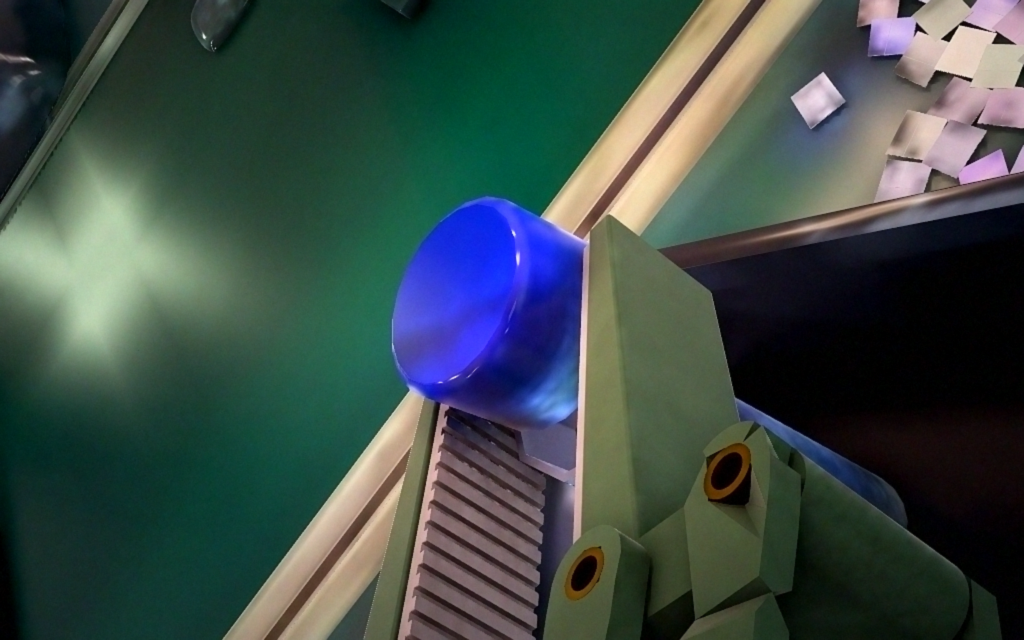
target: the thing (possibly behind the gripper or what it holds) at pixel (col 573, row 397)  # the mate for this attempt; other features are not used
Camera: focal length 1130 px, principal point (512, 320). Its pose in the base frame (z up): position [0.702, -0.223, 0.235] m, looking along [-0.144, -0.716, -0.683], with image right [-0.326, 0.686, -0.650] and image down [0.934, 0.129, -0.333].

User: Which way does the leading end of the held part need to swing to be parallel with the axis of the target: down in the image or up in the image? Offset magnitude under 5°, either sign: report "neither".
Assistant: neither
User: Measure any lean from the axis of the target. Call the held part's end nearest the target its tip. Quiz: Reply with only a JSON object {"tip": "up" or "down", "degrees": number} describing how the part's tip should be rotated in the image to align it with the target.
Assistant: {"tip": "down", "degrees": 3}
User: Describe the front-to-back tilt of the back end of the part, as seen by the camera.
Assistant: Leaning away from the camera
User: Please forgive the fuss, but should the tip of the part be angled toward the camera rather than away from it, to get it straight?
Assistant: No
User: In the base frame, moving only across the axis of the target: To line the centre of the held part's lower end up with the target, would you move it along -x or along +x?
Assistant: +x
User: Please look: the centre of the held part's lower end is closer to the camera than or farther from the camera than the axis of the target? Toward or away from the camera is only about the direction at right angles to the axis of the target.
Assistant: Farther
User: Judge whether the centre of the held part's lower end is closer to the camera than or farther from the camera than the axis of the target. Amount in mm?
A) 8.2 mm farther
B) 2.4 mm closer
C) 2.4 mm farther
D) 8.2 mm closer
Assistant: A
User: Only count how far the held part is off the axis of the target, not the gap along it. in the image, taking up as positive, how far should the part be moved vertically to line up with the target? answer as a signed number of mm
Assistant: -7.6 mm
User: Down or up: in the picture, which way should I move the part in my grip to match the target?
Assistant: down
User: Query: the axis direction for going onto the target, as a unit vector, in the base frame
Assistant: [0.00, 0.00, -1.00]
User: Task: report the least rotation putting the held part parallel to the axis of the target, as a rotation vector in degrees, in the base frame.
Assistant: [-6, -2, 0]
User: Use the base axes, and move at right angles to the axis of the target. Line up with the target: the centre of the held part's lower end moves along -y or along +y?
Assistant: +y
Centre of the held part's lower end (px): (546, 334)
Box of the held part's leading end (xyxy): [480, 241, 620, 430]
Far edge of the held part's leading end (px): (492, 309)
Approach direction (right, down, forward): [0.65, 0.33, 0.68]
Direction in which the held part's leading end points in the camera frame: [0.73, 0.32, 0.61]
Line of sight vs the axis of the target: 42°
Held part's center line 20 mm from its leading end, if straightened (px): (467, 293)
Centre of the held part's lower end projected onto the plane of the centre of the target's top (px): (561, 342)
